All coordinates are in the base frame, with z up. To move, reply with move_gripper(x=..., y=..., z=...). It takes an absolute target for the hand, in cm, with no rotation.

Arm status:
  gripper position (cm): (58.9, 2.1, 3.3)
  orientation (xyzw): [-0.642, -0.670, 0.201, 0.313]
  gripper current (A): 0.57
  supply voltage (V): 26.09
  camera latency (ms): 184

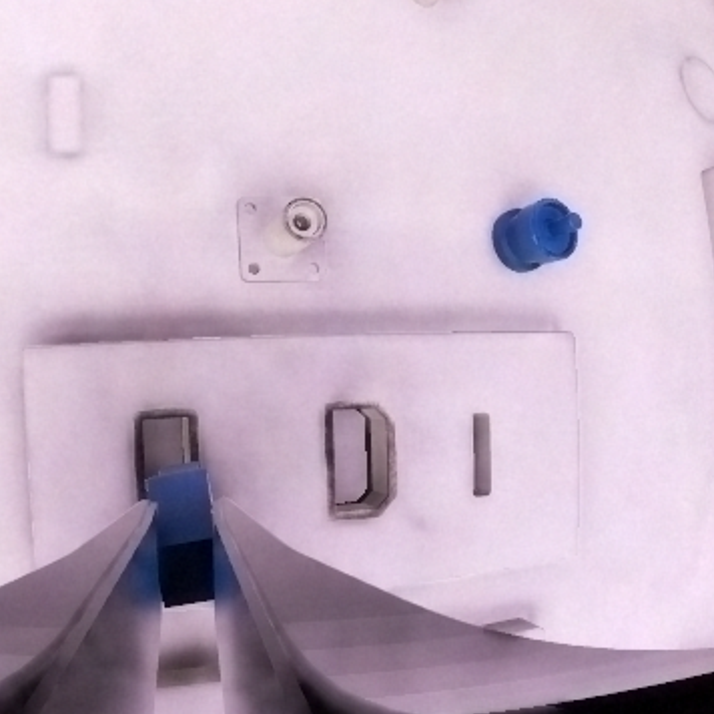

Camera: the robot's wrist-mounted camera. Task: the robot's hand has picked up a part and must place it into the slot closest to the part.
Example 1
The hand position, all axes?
(58.9, 2.1, 3.3)
